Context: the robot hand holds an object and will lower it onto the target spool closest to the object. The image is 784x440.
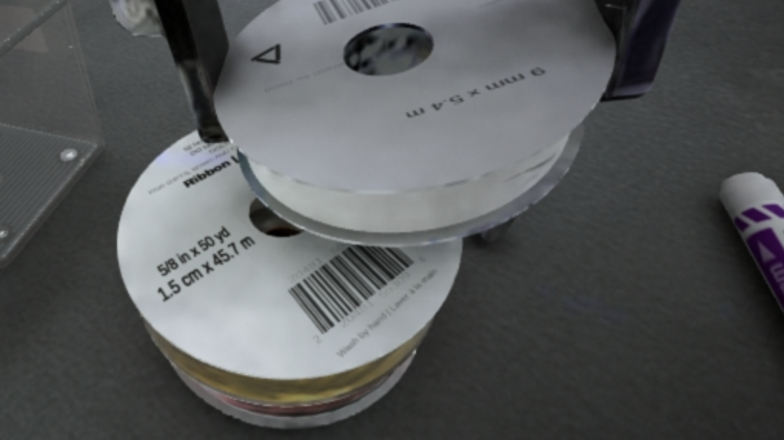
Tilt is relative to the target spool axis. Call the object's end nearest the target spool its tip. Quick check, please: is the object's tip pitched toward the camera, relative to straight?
No
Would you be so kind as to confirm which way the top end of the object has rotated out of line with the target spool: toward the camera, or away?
Toward
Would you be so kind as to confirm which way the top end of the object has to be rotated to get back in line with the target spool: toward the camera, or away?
Away
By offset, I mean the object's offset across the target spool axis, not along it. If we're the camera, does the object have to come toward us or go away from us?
toward us
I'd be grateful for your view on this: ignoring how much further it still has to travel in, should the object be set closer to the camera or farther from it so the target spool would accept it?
closer
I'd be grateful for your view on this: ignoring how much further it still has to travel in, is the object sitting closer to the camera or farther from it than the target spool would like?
farther
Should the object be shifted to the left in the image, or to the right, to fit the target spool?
It should be shifted to the left.
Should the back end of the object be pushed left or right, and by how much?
Right, 10°
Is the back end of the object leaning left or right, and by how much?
Left, 10°
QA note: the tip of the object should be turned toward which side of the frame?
Left
